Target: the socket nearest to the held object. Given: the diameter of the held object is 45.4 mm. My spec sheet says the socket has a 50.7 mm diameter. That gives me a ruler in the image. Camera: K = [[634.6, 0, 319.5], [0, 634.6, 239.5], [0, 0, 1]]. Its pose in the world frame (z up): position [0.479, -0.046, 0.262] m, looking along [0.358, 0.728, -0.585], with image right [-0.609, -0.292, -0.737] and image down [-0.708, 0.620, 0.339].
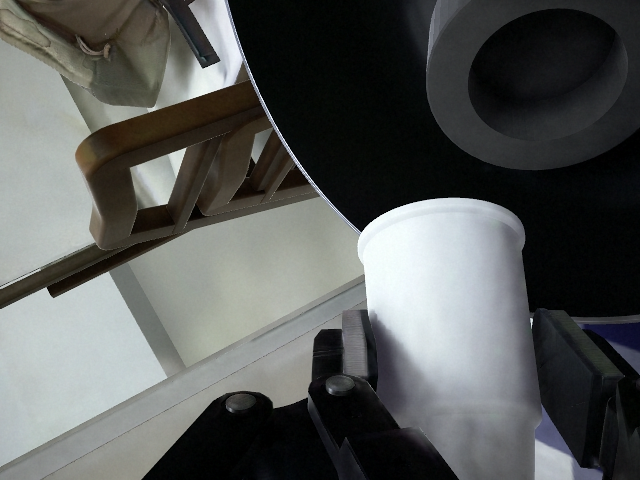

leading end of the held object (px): [439, 242]
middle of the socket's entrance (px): [545, 80]
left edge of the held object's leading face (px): [359, 252]
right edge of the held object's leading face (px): [524, 231]
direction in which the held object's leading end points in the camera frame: [0.00, -0.87, 0.50]
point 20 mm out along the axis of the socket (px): [550, 115]
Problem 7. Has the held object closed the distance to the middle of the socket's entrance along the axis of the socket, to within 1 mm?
no
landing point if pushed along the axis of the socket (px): [445, 97]
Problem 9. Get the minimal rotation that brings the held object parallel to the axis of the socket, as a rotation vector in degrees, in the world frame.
[8, 12, 7]
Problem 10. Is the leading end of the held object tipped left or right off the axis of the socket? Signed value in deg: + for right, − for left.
-5
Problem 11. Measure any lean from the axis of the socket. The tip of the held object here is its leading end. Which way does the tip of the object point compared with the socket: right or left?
Left
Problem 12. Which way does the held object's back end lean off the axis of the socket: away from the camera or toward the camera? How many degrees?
15° away
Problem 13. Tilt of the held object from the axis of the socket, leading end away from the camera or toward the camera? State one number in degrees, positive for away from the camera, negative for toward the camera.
-15
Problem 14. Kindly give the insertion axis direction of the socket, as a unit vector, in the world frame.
[0.66, 0.00, -0.75]
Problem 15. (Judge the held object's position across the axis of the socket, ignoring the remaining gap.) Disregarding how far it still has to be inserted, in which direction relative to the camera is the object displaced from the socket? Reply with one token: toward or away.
away
